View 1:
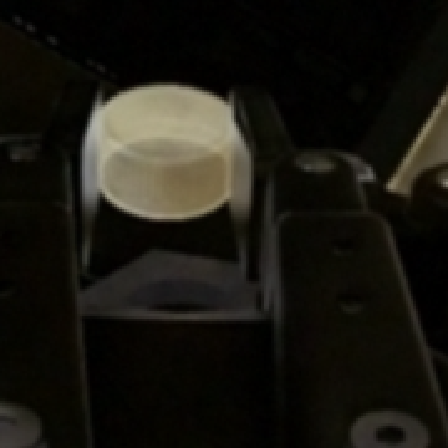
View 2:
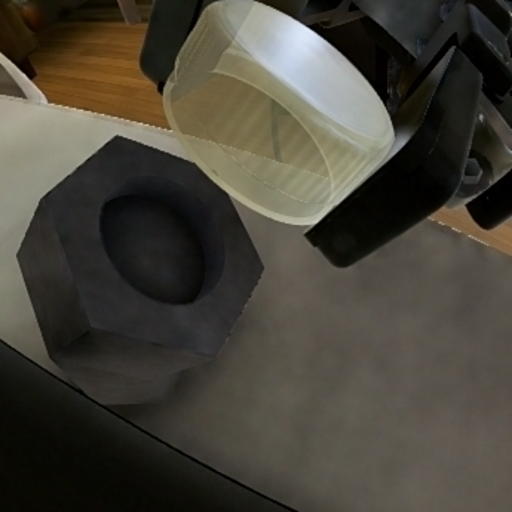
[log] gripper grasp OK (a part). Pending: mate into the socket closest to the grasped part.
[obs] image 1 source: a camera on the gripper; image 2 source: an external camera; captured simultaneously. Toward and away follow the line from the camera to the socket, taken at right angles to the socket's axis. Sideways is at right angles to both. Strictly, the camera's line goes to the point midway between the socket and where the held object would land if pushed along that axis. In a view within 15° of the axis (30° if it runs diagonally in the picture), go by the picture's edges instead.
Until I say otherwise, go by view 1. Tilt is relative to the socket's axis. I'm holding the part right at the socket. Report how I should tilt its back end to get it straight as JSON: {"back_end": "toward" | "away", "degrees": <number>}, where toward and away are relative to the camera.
{"back_end": "away", "degrees": 1.5}
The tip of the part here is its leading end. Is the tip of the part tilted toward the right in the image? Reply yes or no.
no
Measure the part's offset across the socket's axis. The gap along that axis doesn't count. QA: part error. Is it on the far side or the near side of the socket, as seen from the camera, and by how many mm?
Far side, 6.8 mm
